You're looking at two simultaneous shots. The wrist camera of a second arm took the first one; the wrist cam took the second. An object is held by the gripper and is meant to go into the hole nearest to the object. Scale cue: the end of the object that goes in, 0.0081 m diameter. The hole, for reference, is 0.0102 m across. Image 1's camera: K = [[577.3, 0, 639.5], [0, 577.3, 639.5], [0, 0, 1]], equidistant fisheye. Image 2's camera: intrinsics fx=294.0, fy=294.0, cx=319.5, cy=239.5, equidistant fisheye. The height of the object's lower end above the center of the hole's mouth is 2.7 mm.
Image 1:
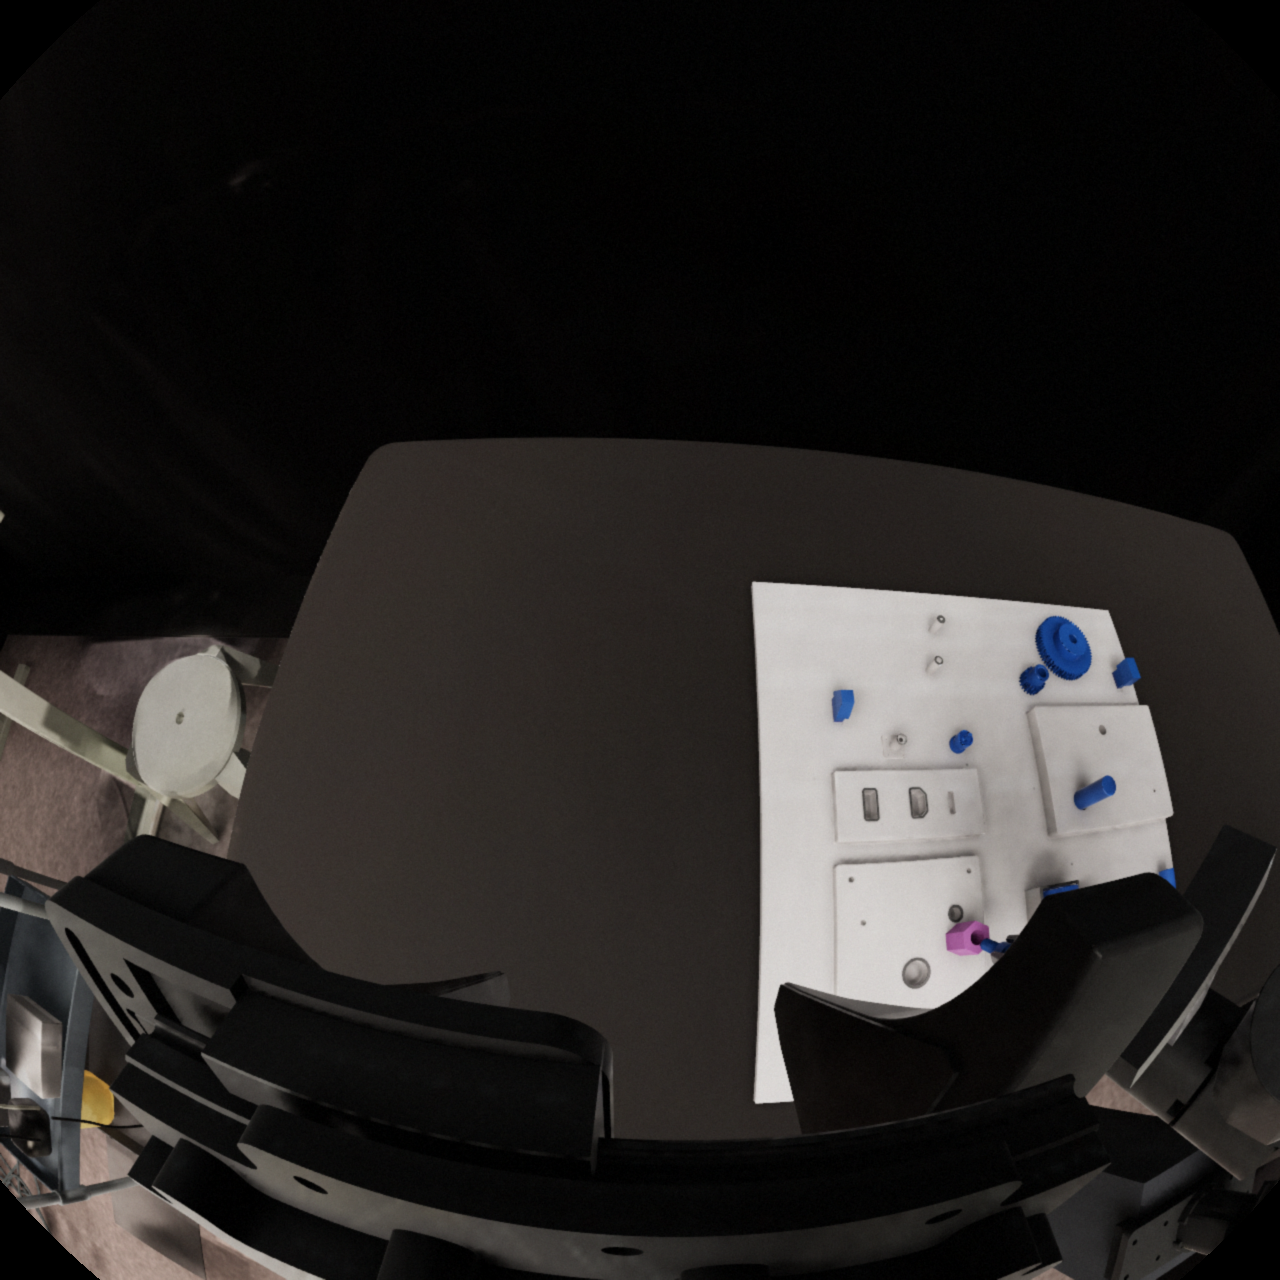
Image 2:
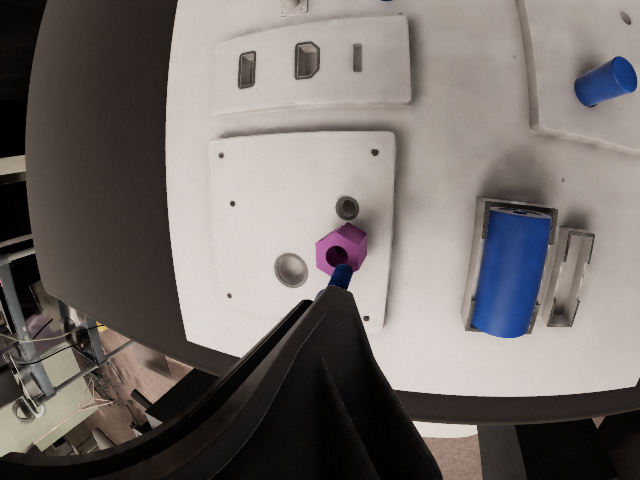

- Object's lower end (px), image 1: x=985, y=944
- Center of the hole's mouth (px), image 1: x=977, y=937
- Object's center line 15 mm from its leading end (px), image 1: x=997, y=949
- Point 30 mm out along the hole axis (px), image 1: x=1002, y=934
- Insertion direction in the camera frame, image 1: [0.00, 0.50, 0.86]
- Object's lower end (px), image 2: x=344, y=270
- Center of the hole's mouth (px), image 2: x=336, y=256
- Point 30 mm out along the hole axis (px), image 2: x=315, y=280
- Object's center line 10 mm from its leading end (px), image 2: x=338, y=284
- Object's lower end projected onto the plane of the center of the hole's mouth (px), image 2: x=345, y=268
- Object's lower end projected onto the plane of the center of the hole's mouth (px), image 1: x=982, y=944
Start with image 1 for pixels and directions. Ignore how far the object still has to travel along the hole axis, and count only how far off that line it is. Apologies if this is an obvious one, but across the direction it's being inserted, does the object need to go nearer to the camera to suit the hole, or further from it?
nearer
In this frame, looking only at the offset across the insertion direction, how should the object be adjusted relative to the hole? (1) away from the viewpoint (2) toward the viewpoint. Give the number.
2
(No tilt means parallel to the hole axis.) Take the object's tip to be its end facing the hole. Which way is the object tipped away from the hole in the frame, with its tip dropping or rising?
rising
